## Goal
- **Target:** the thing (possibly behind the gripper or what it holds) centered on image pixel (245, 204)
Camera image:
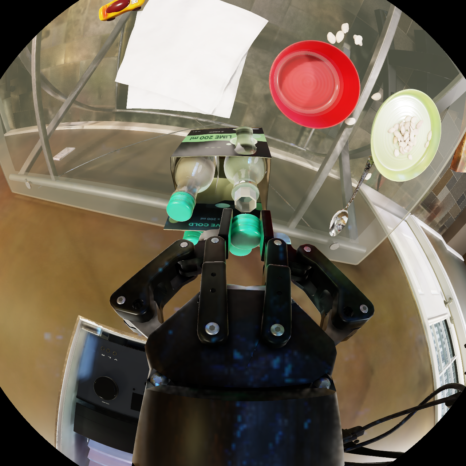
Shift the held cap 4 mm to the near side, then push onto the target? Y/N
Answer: Yes. It's already straight, so go ahead.
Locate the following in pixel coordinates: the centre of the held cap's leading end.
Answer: (245, 224)
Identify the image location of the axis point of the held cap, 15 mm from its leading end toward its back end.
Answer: (245, 239)
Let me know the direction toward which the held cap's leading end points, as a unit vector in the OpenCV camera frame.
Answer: [0.05, -0.76, 0.65]
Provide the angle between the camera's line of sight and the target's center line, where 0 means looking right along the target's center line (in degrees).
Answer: 39°
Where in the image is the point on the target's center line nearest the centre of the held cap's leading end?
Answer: (245, 220)
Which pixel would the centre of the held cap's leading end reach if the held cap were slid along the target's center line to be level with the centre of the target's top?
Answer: (245, 208)
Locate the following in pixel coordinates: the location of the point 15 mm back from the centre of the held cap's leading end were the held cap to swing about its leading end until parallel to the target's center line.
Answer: (245, 238)
